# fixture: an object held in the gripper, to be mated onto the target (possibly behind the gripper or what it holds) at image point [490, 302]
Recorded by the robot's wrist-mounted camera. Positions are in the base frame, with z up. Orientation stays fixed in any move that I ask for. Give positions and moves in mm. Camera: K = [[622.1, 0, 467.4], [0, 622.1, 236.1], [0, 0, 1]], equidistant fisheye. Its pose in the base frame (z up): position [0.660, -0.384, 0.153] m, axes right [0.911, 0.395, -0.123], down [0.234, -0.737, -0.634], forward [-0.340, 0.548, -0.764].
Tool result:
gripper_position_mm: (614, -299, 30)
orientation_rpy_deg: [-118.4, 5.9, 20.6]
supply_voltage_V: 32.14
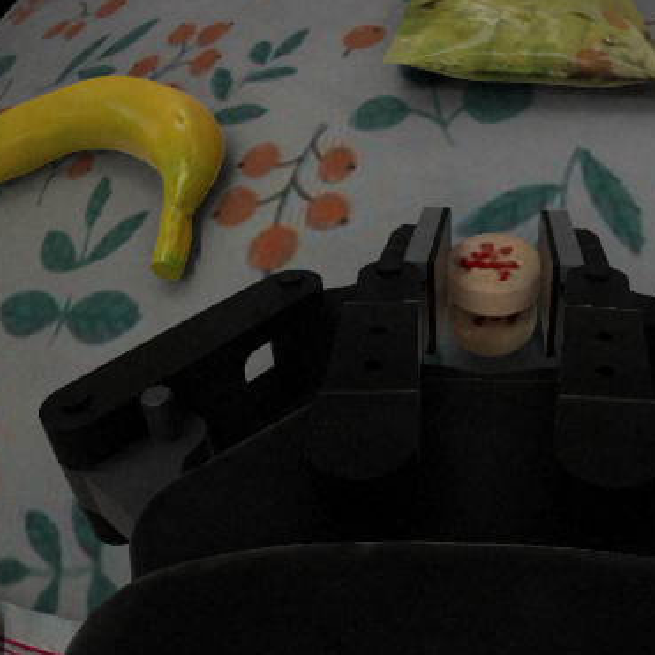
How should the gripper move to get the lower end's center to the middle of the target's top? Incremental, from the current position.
(-2, 1, -10)
